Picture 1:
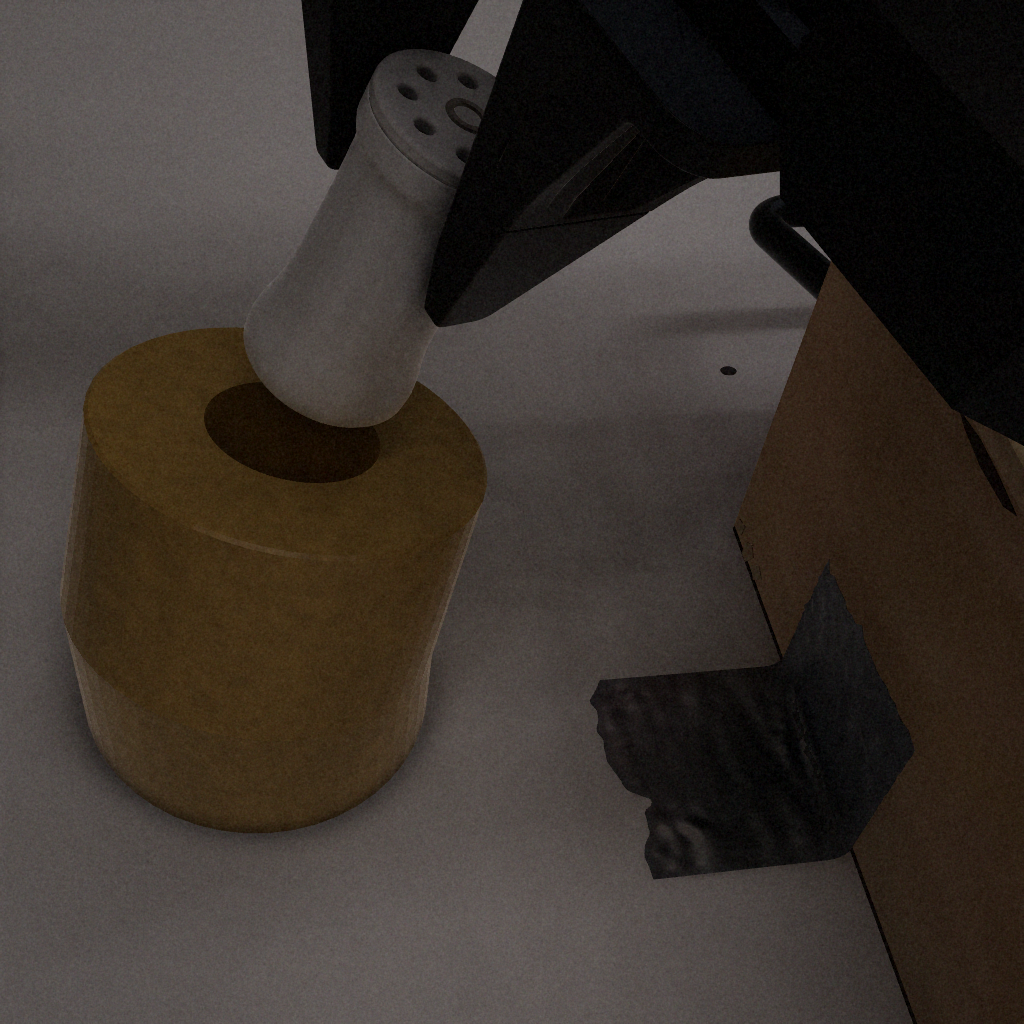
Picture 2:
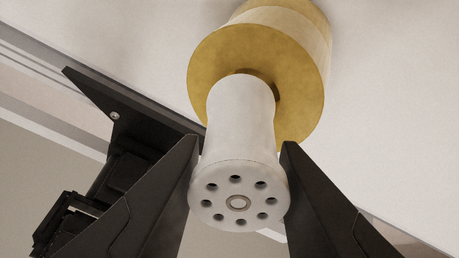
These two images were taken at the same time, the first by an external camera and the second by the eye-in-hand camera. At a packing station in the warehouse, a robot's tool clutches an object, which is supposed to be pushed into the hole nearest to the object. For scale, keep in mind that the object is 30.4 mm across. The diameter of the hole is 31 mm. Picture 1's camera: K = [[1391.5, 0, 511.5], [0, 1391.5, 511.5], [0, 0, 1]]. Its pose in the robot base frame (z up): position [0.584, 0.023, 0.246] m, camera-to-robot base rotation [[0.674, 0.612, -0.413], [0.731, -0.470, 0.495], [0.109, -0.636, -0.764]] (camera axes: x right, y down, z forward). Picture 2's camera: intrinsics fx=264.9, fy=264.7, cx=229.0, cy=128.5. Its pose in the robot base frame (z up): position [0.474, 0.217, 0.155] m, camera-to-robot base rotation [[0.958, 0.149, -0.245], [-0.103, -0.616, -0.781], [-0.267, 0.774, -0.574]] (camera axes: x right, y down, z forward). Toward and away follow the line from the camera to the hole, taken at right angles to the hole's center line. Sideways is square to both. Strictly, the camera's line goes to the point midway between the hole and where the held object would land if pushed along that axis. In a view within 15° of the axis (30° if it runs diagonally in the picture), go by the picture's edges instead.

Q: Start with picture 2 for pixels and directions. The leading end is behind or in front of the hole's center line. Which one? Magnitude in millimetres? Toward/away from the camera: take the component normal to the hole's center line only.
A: 3.3 mm in front
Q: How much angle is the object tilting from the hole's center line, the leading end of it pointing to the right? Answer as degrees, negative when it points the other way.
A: -16
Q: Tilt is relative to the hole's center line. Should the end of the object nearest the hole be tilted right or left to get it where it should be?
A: right
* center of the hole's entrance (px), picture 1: (293, 430)
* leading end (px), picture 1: (325, 363)
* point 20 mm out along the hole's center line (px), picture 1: (316, 331)
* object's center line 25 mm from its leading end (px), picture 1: (383, 262)
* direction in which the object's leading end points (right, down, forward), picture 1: [-0.46, 0.57, 0.68]
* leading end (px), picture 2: (240, 103)
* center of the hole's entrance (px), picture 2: (249, 97)
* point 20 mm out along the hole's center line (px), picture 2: (235, 118)
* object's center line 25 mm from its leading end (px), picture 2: (239, 137)
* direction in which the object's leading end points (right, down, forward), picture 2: [0.05, -0.59, 0.81]
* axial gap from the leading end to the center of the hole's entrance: 13.1 mm
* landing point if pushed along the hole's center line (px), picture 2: (249, 91)
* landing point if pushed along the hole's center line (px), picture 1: (310, 425)
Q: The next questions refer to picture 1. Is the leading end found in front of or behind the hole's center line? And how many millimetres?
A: 2.7 mm behind
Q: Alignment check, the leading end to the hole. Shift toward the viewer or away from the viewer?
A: toward
